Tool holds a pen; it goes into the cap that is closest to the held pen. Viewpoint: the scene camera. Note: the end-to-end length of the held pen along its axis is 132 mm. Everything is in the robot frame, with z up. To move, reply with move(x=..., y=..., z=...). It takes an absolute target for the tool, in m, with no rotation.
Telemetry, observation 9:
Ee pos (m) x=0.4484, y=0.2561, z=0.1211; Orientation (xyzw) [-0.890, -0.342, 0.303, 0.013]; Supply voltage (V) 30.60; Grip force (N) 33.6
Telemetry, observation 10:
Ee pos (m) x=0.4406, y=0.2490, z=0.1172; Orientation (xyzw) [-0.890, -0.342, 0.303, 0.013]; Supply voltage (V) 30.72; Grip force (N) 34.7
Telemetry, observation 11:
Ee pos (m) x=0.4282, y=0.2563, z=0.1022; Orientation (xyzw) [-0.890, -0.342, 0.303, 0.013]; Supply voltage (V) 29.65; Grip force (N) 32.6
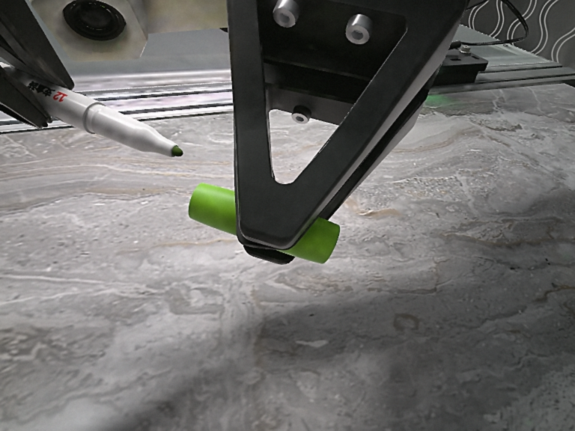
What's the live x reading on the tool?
0.4282
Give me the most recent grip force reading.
32.6 N
